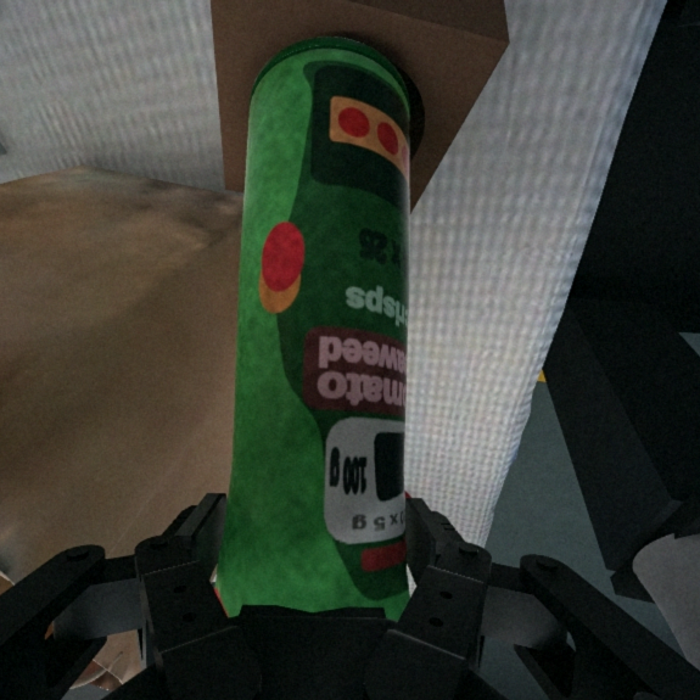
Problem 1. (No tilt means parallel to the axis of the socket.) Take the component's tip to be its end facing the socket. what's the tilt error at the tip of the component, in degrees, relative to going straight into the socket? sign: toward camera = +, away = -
+8°
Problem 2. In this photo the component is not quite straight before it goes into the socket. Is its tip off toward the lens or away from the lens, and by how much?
Toward the lens, 8°
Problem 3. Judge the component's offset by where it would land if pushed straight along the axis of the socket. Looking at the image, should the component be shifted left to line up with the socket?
No
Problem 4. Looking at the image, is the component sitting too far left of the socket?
Yes
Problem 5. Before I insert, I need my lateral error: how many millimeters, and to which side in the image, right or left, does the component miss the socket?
8.3 mm, left
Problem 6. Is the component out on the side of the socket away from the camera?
No
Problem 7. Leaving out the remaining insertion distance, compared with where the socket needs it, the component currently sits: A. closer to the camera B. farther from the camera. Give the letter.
A
